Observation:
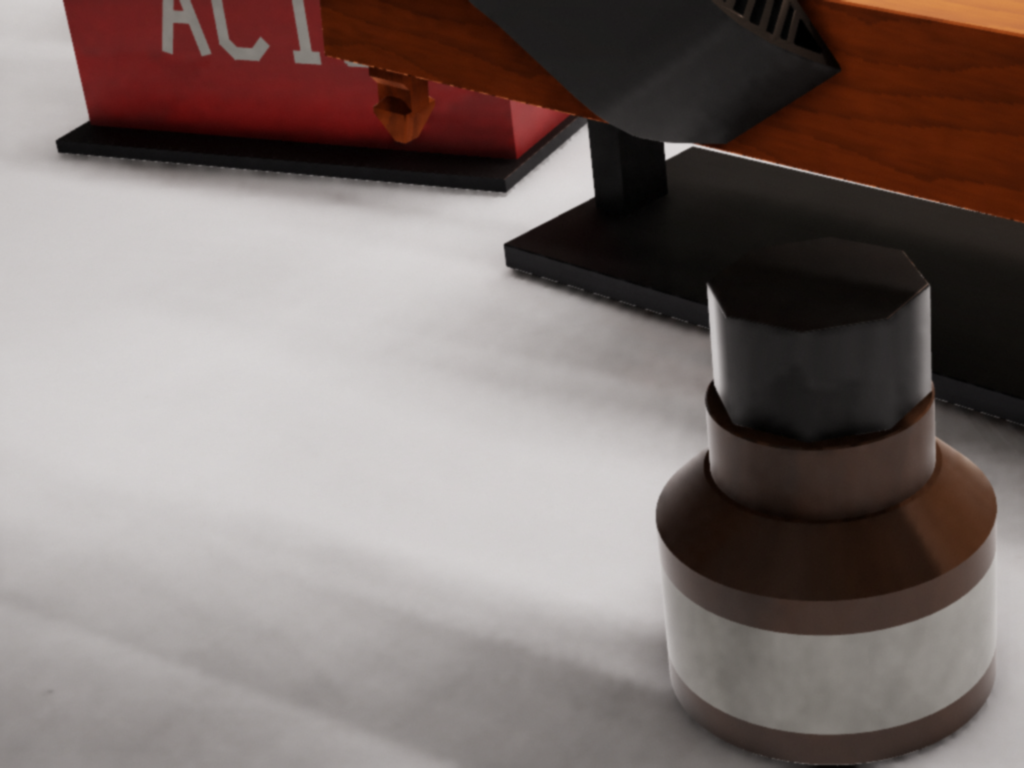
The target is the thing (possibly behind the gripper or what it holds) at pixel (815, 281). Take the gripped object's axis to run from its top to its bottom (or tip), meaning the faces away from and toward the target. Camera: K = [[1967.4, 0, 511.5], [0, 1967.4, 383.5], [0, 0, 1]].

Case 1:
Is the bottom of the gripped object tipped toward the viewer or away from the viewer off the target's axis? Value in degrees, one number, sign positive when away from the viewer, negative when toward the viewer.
1.5
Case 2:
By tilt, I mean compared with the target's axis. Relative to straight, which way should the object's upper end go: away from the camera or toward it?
Its upper end should go away from the camera.
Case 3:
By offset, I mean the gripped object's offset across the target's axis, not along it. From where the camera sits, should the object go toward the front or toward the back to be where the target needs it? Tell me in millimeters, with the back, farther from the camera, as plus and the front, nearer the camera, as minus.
-2.1 mm
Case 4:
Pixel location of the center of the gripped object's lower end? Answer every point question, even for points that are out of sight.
(786, 239)
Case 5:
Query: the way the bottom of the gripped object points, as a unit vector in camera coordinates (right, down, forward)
[0.04, 0.87, 0.50]
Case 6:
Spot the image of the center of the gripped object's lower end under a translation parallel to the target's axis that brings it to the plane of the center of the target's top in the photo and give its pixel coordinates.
(788, 277)
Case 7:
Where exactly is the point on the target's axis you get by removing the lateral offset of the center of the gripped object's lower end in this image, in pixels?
(814, 243)
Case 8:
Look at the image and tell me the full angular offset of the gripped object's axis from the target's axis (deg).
4.5°
